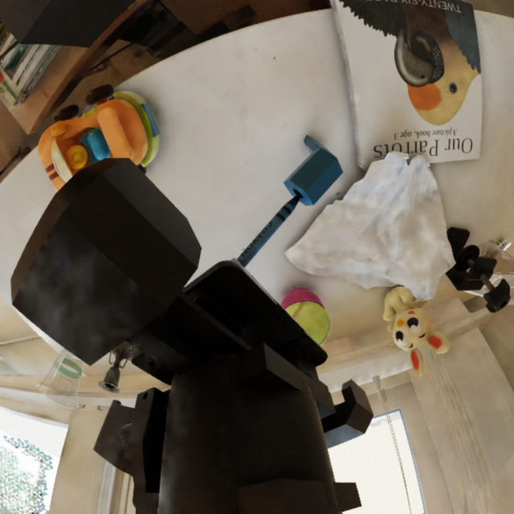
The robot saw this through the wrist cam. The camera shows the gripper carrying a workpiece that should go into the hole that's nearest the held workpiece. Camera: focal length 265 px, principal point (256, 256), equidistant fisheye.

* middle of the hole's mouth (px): (297, 193)
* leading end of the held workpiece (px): (299, 195)
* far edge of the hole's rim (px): (296, 195)
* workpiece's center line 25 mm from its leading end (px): (279, 219)
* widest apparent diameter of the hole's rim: 14 px
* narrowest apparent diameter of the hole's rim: 4 px
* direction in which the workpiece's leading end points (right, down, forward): [0.63, -0.74, 0.23]
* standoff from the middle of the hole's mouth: 0.04 cm
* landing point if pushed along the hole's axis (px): (299, 195)
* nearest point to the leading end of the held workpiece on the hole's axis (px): (297, 194)
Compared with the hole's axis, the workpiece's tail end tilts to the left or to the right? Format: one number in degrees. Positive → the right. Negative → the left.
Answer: 1
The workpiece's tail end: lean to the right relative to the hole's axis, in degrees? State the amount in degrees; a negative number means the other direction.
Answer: 1
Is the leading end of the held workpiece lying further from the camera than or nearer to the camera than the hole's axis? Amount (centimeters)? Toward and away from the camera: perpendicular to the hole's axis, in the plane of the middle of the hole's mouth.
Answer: Unclear from this view: probably between 0.80 cm nearer and 0.30 cm further. A closer look or another angle would help.
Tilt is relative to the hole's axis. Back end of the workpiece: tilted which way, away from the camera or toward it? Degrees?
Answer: Toward the camera, 11°
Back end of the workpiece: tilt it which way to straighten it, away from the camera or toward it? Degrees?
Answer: Away from the camera, 11°
